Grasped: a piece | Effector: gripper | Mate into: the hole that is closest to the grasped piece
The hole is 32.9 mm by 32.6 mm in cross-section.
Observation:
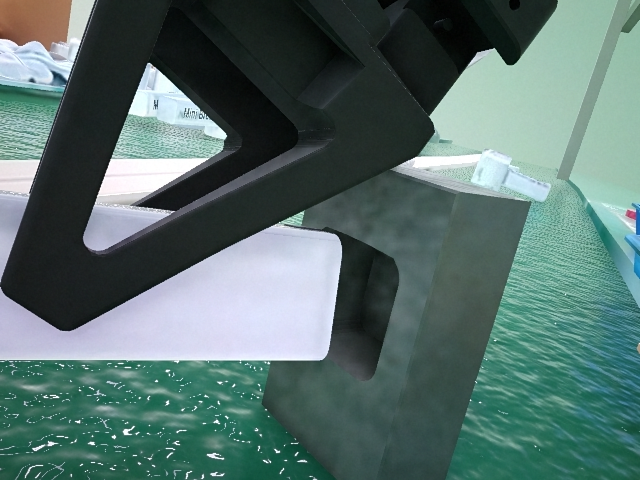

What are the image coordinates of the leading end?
(307, 288)

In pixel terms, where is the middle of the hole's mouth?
(342, 300)

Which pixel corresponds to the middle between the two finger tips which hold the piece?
(32, 292)

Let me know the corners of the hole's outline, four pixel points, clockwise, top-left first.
(318, 220), (404, 261), (370, 389), (292, 331)

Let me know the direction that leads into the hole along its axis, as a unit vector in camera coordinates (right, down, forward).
[0.77, 0.03, 0.64]

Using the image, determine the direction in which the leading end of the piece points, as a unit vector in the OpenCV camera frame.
[0.88, 0.10, 0.46]

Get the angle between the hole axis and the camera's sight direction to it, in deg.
48°

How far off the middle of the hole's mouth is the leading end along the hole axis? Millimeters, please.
6.9 mm

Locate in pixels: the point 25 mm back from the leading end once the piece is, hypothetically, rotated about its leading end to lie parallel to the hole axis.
(221, 290)

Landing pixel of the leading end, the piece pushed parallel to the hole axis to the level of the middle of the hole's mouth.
(327, 287)

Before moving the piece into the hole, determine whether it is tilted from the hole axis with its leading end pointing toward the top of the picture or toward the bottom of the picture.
Down

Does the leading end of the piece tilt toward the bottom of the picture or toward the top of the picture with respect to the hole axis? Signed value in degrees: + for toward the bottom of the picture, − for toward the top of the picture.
5

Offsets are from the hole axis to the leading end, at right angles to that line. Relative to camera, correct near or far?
Near

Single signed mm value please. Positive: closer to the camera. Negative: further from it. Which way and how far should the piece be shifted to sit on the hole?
5.8

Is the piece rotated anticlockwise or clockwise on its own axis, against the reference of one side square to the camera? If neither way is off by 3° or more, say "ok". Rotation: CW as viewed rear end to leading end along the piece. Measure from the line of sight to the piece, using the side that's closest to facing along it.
Clockwise

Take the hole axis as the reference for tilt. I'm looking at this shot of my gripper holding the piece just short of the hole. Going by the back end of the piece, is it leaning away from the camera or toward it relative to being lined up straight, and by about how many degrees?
Away from the camera, 12°

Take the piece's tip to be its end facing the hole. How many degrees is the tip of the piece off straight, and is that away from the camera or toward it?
12°, toward the camera

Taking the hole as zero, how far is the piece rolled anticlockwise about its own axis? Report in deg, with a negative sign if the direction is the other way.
11

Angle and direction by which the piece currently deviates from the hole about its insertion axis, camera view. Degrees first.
11° counterclockwise

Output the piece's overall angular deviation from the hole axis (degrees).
13°
